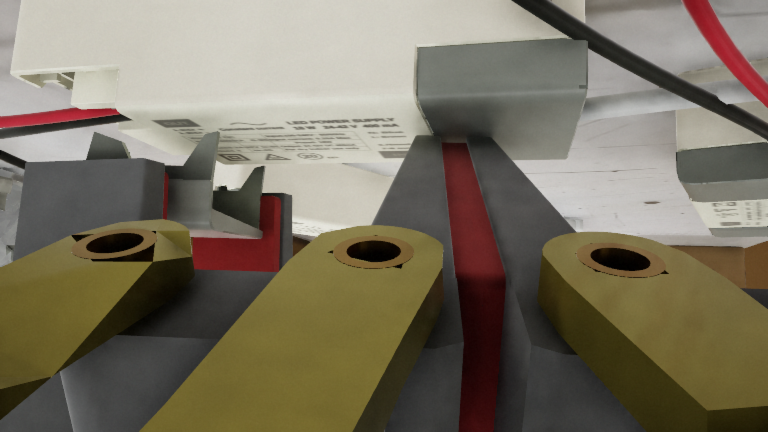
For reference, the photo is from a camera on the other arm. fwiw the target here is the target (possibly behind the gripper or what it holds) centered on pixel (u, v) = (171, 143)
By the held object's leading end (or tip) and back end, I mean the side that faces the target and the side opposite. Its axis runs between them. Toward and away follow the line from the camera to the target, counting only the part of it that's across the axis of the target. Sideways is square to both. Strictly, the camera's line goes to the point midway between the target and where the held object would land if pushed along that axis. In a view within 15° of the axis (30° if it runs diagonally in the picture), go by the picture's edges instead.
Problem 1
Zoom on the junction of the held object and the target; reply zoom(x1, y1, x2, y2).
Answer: zoom(20, 20, 300, 300)
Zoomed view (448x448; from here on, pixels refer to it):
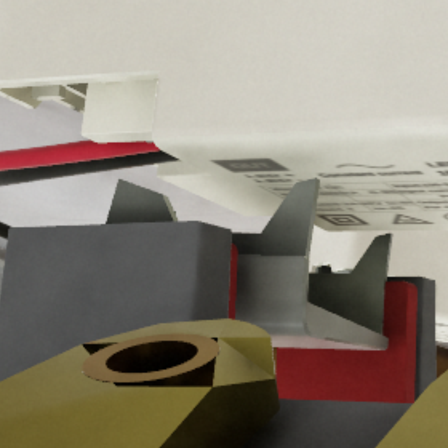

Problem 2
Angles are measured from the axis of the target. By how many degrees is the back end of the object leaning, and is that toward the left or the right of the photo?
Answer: 2.3°, toward the right.

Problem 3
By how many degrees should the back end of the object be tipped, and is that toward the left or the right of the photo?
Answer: 2.3°, toward the left.

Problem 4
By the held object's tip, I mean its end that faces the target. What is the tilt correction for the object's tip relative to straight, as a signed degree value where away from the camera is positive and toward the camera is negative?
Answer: +3.4°

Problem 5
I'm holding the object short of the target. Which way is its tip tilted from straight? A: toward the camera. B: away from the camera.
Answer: A

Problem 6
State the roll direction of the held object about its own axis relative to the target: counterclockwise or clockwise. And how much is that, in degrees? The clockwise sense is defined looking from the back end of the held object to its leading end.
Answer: 12.3 degrees clockwise

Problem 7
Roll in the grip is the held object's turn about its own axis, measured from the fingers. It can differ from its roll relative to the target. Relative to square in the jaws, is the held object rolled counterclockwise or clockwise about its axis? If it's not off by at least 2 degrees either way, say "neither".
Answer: clockwise

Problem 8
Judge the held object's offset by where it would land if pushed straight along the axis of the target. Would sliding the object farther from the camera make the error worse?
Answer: No

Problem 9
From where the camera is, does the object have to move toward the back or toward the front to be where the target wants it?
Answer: back

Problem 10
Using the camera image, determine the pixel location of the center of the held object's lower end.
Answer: (276, 208)

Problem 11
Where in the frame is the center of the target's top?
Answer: (242, 197)

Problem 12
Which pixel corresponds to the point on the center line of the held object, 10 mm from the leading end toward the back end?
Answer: (271, 285)

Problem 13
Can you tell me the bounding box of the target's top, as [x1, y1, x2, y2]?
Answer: [152, 173, 321, 217]

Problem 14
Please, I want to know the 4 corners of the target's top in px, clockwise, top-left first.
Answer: (152, 176), (239, 173), (321, 215), (244, 217)

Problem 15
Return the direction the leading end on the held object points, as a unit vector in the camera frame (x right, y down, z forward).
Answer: [0.03, -1.00, 0.08]

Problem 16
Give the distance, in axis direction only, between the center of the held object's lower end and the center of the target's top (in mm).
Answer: 3.6

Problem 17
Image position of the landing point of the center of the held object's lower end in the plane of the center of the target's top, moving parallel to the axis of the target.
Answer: (278, 180)
